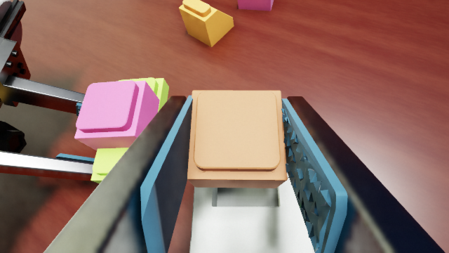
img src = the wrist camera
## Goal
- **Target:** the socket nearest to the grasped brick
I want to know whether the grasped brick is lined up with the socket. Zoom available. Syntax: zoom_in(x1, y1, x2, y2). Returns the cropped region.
zoom_in(160, 70, 330, 240)
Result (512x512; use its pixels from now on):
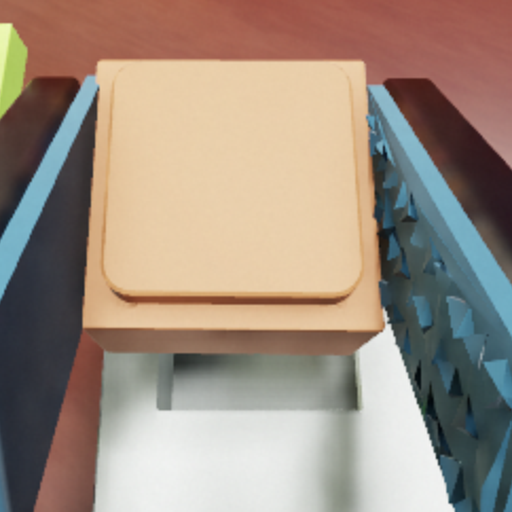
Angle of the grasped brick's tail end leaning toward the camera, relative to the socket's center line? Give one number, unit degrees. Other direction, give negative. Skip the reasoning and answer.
+7
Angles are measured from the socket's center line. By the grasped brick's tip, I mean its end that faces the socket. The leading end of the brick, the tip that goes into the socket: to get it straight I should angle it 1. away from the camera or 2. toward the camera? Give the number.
2
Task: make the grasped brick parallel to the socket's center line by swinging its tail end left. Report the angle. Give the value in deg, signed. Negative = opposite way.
+6
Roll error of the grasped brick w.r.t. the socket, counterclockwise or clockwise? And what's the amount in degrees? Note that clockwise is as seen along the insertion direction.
0 deg
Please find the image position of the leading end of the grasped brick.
[227, 233]
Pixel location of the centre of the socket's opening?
[256, 309]
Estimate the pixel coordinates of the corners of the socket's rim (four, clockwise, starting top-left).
[164, 222], [348, 215], [363, 410], [156, 411]
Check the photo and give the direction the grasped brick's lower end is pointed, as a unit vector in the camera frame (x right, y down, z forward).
[0.03, 0.36, 0.93]
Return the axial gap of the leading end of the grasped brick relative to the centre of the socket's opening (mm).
36.9 mm
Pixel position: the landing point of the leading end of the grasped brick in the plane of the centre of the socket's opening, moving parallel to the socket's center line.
[251, 308]
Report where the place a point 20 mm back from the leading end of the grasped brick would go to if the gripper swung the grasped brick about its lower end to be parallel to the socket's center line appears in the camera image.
[206, 168]
